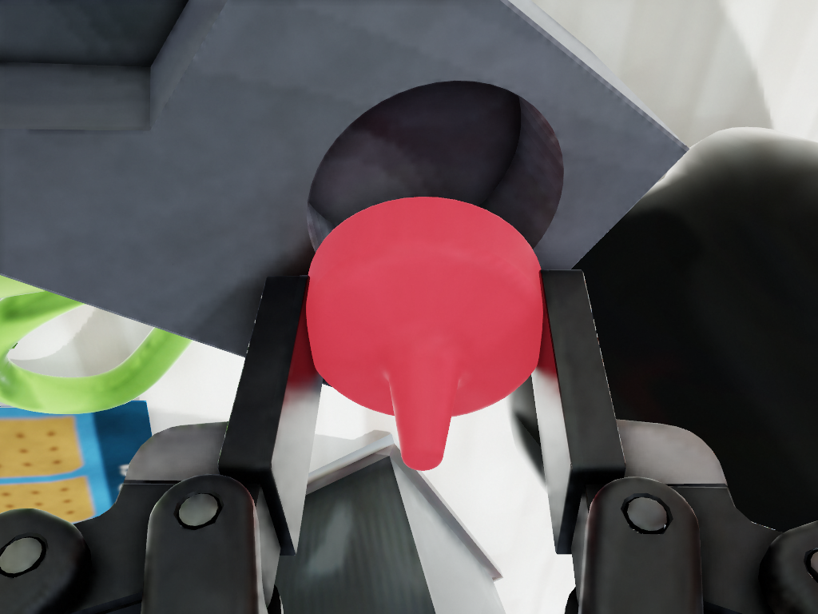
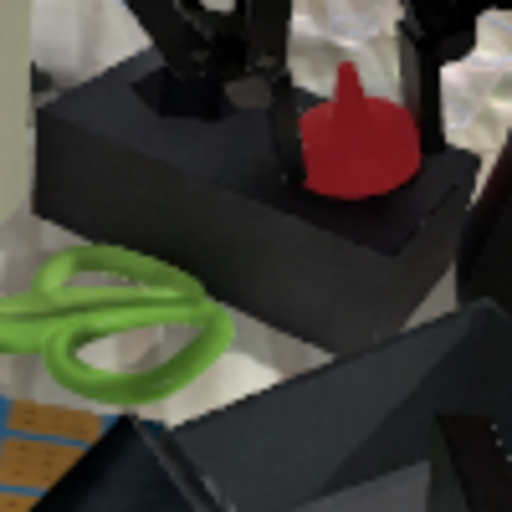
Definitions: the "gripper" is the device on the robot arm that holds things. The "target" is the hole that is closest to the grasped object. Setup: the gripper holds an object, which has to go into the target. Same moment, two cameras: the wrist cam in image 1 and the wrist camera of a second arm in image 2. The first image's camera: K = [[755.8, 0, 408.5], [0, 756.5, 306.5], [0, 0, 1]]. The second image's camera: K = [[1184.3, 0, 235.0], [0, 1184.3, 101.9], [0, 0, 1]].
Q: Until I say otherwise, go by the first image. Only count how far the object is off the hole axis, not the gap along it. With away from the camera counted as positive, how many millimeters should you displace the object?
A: -10.8 mm
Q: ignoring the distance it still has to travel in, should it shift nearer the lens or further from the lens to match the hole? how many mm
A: nearer the lens, 10.8 mm
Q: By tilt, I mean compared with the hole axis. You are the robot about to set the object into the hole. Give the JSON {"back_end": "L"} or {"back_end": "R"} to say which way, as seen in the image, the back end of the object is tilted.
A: {"back_end": "L"}
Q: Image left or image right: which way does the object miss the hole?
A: Image left
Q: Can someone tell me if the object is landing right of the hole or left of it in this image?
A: It's landing left of it.
